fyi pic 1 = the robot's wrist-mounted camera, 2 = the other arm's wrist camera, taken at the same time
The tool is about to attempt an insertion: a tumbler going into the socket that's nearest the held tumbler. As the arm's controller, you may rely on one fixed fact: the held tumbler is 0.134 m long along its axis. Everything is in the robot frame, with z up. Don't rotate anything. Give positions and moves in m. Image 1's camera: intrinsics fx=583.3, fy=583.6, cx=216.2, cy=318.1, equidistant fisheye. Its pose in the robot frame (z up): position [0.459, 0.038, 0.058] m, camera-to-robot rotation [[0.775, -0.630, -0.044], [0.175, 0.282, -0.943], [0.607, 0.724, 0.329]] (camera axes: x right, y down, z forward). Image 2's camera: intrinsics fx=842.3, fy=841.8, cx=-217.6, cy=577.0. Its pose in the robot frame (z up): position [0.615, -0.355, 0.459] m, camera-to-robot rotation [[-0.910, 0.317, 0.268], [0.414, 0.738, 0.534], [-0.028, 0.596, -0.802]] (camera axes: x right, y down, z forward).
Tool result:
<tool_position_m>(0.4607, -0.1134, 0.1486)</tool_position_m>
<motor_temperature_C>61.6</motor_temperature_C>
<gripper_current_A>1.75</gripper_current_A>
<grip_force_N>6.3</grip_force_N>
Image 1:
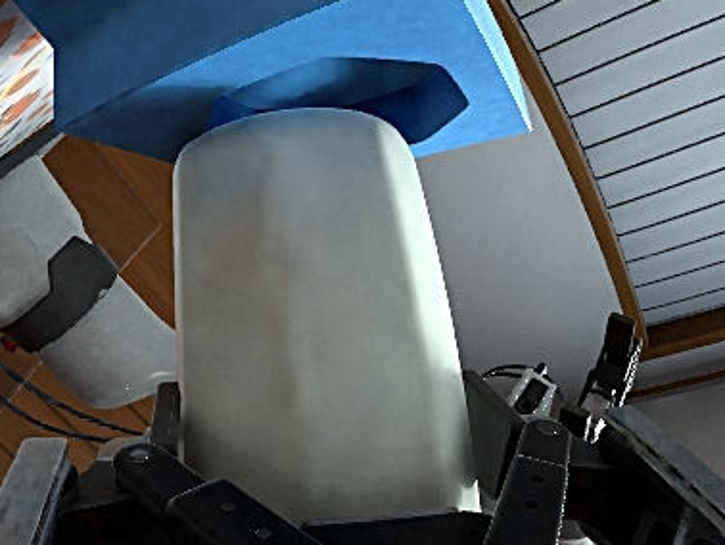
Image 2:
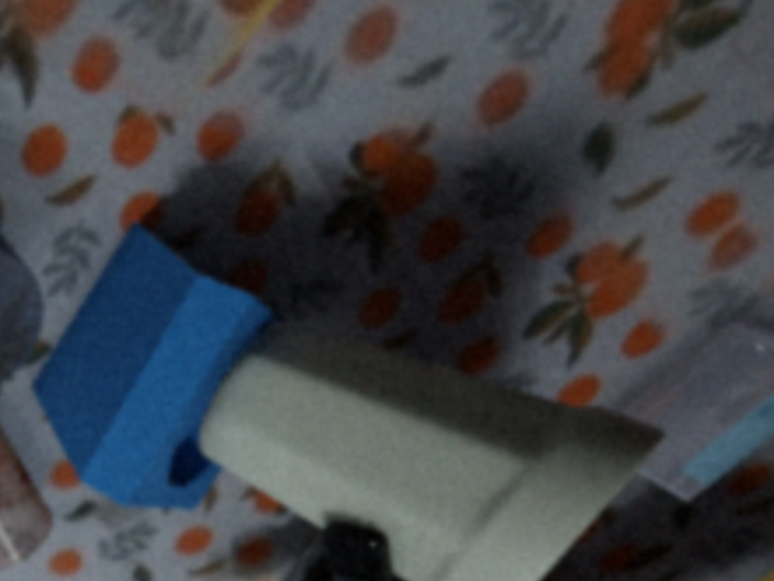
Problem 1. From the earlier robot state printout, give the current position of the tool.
(0.4607, -0.1134, 0.1486)
